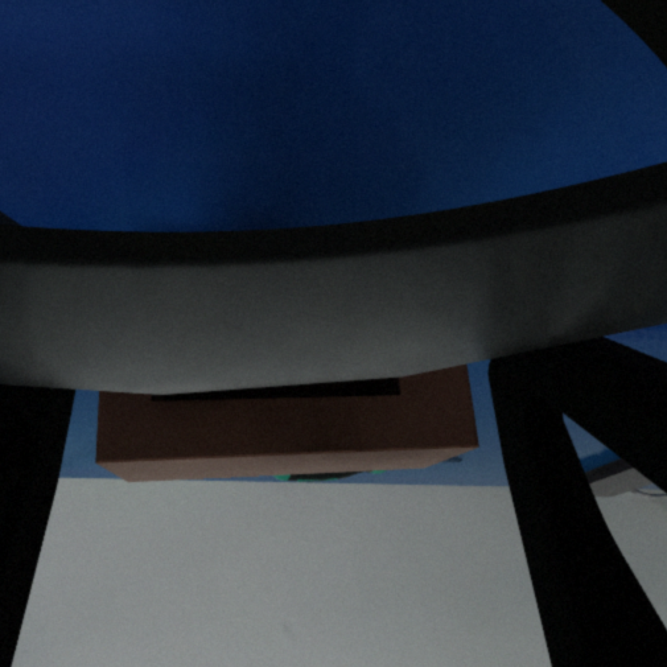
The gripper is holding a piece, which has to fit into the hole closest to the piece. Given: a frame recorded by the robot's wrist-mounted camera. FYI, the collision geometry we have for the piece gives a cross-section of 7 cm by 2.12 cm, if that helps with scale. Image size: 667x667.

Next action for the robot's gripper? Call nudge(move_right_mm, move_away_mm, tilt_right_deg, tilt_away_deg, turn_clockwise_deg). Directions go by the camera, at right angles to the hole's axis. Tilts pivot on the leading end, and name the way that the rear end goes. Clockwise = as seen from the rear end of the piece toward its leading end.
nudge(-0.2, 1.8, 1, 15, 2)

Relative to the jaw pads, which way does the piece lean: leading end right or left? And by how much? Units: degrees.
0°
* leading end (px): (281, 349)
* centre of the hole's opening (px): (278, 356)
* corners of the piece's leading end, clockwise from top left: (155, 320), (397, 305), (403, 376), (160, 395)
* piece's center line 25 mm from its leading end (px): (282, 338)
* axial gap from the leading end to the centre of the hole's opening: 11.4 mm
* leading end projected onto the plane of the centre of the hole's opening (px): (277, 361)
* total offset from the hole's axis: 1.8 mm
